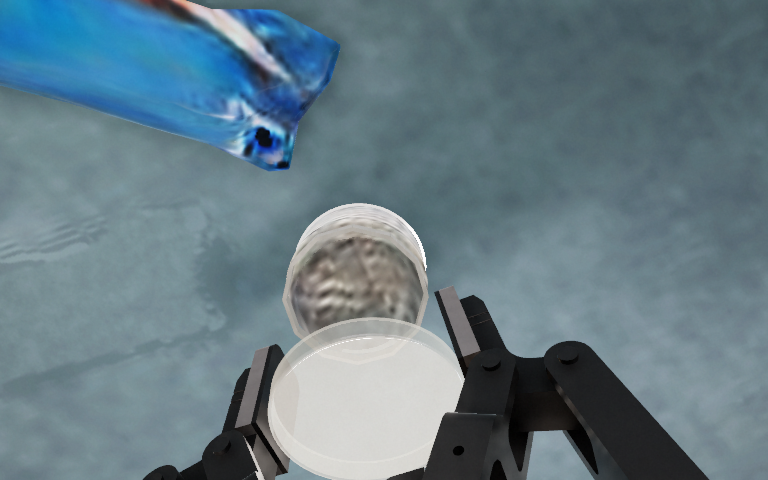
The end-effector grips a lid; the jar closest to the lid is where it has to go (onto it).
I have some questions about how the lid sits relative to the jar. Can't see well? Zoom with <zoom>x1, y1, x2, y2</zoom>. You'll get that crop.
<zoom>120, 10, 590, 480</zoom>
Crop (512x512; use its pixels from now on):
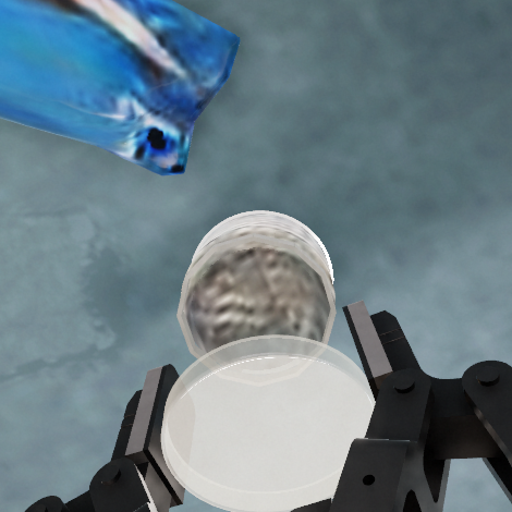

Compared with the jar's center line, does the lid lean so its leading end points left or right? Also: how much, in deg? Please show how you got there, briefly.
Leading end at (271, 421)
10 mm back along its center line: (273, 448)
If it were straight, that would be at (269, 441)
The difference has a component of 4.1 px right
At about 3.82 px/mm, that's 4.1 / 3.82 = 1.1 mm
Its tail end leans asin(1.1 / 10) = 6° that way, so its leading end points left
Answer: 6° left

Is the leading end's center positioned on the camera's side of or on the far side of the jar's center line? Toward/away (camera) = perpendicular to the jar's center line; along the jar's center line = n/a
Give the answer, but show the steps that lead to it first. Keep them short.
Leading end at (271, 421), jar at (256, 314)
Gap along the axis ≈ 36.9 mm
Pushed straight on, it lands at (274, 362)
Its miss has a component of 46.9 px away from the camera
Scale that way ≈ 2.8 px/mm
Offset = 46.9 / 2.8 = 16.8 mm
Answer: far side

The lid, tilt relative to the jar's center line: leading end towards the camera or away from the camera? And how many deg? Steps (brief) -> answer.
If it were straight, the lid would be seen about 31° from end-on
It's seen about 44° from end-on
Its tail end leans 44 - 31 = 13° away from the camera, so its leading end points towards the camera
Answer: 13° towards

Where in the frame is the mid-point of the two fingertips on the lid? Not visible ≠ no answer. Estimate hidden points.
(265, 361)

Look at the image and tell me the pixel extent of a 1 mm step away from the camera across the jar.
2.9
